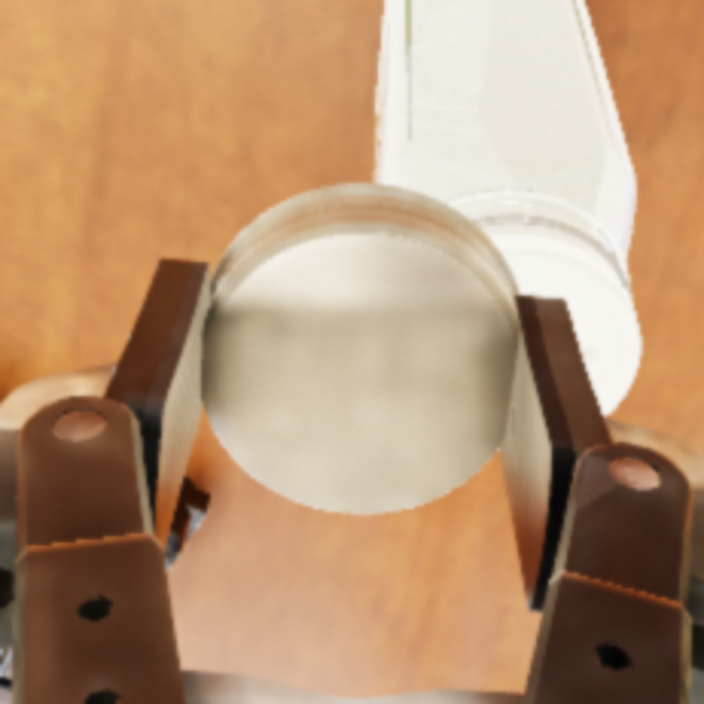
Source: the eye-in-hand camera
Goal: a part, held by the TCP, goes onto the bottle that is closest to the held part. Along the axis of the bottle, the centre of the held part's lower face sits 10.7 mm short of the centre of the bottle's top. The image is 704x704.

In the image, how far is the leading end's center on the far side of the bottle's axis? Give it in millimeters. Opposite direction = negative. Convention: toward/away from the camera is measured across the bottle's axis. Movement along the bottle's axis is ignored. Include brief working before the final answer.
Leading end at x=363, y=331, bottle at x=510, y=358
Gap along the axis ≈ 10.7 mm
Pushed straight on, it lands at x=365, y=281
Its miss has a component of 81.1 px towards the camera
Scale that way ≈ 5.19 px/mm
Offset = 81.1 / 5.19 = 15.6 mm
Answer: -15.6
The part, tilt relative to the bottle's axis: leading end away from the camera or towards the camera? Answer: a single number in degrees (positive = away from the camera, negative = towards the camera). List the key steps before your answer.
Leading end at x=363, y=331
10 mm back along its center line: x=361, y=368
If it were straight, that would be at x=361, y=382
The difference has a component of 12.2 px towards the camera
At about 5.75 px/mm, that's 12.2 / 5.75 = 2.1 mm
Its back end leans asin(2.1 / 10) = 12° that way, so its leading end points away from the camera
Answer: 12
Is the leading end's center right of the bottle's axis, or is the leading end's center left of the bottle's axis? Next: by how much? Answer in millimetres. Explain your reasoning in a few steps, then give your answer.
Leading end at x=363, y=331, bottle at x=510, y=358
Gap along the axis ≈ 10.7 mm
Pushed straight on, it lands at x=365, y=281
Its miss has a component of 141.8 px left
Scale that way ≈ 6.7 px/mm
Offset = 141.8 / 6.7 = 21.2 mm
Answer: left, 21.2 mm
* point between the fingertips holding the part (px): x=363, y=336
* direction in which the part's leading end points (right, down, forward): [0.00, -0.28, 0.96]
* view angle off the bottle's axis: 43°
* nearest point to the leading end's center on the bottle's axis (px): x=516, y=409
